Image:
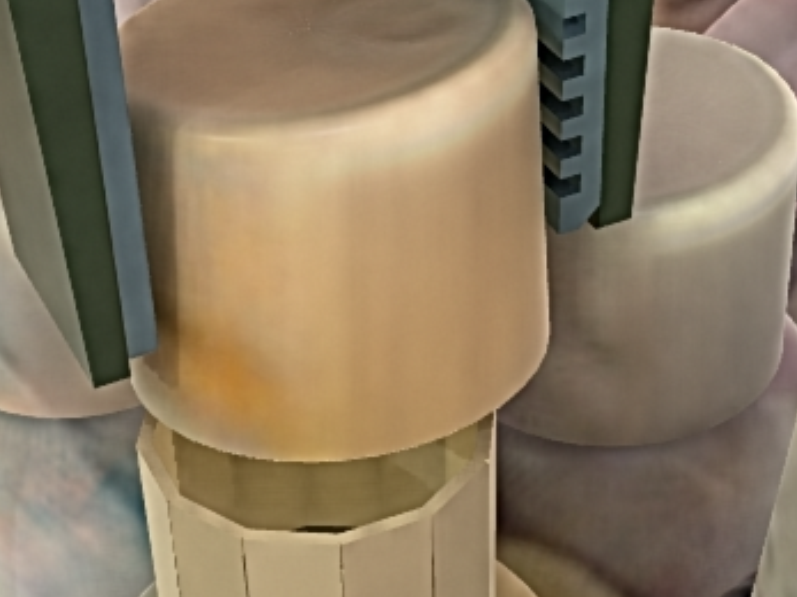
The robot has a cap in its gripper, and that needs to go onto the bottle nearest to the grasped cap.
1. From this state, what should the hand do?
Swing the cap's back end 2° to the right and 7° toward the viewer, pivoting on its lower end. Shift the cap 2.4 mm to the left and 6.0 mm toward the viewer. Then push it straight on.
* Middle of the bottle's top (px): (314, 421)
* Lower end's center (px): (335, 345)
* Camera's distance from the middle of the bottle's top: 20.4 cm
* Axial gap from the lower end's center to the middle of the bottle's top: 4.3 mm
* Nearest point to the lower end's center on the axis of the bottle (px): (311, 386)
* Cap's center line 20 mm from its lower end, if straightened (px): (324, 171)
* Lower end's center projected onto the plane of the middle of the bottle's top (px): (337, 380)
